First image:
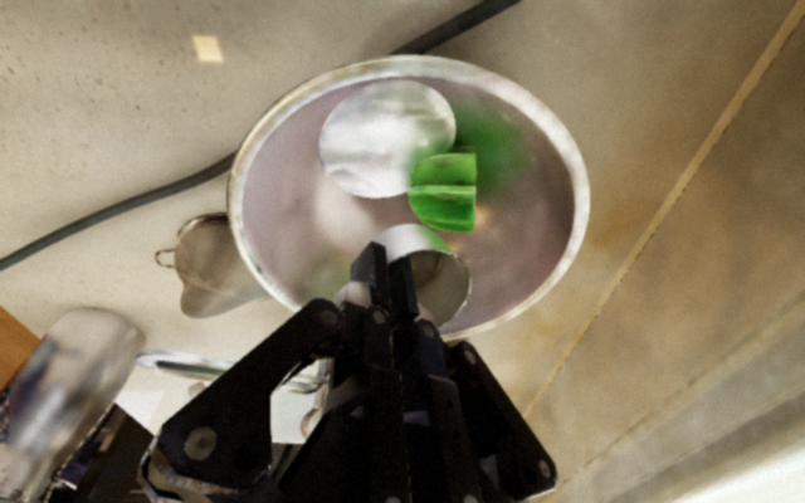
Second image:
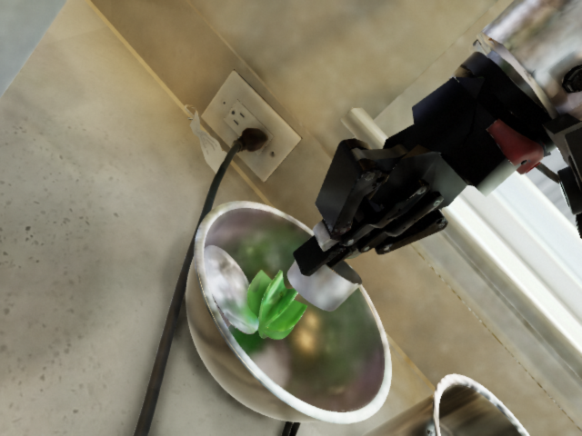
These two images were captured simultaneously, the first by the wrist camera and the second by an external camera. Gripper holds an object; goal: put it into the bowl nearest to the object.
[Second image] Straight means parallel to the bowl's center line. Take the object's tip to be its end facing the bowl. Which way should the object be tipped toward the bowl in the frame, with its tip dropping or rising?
rising
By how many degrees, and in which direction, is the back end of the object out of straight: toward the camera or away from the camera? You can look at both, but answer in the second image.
13°, away from the camera
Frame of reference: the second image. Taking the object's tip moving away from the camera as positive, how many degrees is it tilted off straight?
-13°
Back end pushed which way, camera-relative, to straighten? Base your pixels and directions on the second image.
Toward the camera.
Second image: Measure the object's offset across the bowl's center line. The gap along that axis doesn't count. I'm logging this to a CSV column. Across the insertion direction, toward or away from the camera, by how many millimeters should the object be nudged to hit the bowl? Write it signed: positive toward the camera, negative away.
-2.1
